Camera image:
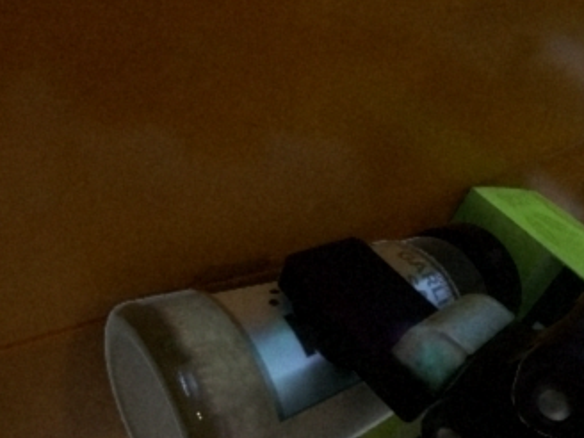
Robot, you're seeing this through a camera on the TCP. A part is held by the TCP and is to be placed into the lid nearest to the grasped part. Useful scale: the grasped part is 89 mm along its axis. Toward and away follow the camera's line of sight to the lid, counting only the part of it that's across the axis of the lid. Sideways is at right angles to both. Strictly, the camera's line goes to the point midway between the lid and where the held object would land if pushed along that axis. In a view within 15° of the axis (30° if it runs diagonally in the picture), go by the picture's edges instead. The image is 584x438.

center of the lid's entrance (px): (445, 293)
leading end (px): (431, 300)
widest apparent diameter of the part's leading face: 130 px
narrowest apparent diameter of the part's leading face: 103 px
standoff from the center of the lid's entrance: 17 mm
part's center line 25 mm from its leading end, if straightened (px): (369, 329)
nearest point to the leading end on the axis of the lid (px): (412, 309)
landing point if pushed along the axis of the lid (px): (464, 284)
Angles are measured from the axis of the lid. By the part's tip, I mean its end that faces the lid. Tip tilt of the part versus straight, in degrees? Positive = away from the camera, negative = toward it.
+6°
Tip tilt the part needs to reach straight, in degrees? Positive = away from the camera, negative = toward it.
-6°
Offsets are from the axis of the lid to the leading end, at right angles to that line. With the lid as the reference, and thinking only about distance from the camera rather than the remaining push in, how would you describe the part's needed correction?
Further from the camera
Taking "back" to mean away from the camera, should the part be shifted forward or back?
back
